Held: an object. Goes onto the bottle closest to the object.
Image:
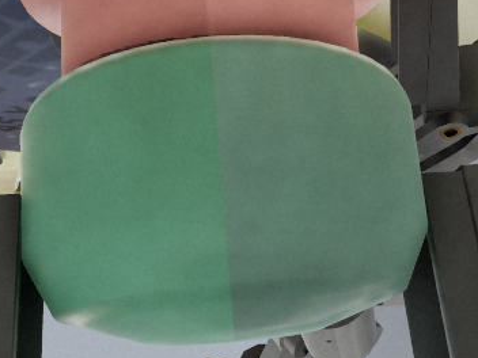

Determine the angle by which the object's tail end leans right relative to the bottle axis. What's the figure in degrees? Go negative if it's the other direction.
1
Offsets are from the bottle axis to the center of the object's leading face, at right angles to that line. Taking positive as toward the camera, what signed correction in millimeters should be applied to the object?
+2.9 mm
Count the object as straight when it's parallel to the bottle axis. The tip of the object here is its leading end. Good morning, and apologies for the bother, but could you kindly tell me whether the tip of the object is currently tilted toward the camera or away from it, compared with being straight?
Away
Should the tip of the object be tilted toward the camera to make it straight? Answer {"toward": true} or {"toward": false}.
{"toward": true}
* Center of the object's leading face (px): [218, 128]
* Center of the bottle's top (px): [212, 85]
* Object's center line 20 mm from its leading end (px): [225, 225]
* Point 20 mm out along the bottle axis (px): [218, 186]
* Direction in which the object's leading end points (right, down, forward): [-0.08, -0.93, 0.35]
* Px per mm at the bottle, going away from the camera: 1.5
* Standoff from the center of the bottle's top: 8.0 mm
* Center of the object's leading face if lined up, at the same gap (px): [215, 124]
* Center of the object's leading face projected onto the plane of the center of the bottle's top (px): [215, 89]
